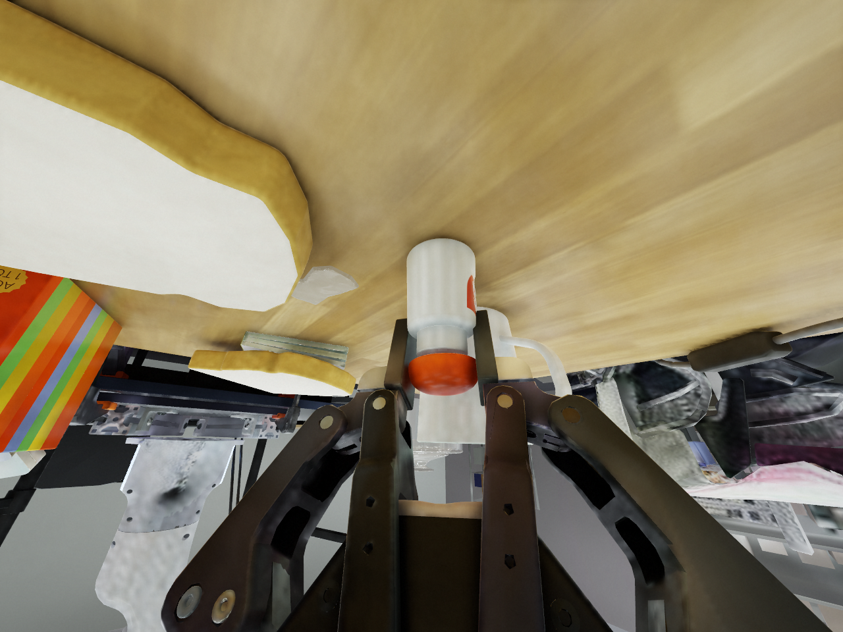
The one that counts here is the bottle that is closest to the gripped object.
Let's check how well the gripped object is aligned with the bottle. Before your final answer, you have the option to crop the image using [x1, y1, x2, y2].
[390, 310, 500, 420]
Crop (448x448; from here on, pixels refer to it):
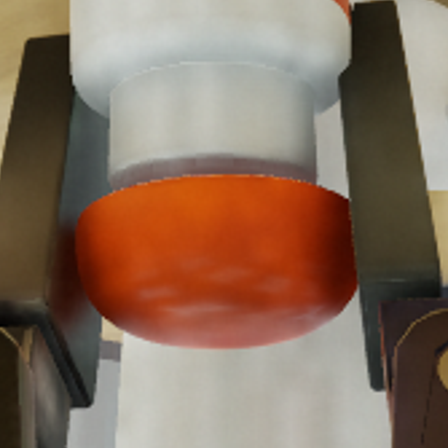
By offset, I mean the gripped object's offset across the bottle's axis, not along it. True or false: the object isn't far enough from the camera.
False
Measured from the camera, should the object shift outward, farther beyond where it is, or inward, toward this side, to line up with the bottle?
Inward
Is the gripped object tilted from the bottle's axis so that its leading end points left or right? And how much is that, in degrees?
1° left
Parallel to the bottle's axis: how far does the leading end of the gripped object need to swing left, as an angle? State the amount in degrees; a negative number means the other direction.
-1
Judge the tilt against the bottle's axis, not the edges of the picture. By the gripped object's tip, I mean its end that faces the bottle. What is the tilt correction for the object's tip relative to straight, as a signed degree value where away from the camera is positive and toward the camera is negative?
-3°
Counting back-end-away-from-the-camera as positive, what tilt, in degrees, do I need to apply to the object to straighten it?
3 degrees
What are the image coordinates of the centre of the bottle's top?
(212, 188)
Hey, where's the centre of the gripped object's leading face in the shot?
(217, 222)
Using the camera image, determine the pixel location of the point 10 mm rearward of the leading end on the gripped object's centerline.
(221, 317)
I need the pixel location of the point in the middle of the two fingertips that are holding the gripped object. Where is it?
(219, 85)
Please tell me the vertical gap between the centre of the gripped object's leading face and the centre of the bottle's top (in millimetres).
3.1
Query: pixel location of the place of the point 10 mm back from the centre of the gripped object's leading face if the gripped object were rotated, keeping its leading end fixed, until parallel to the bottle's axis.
(219, 318)
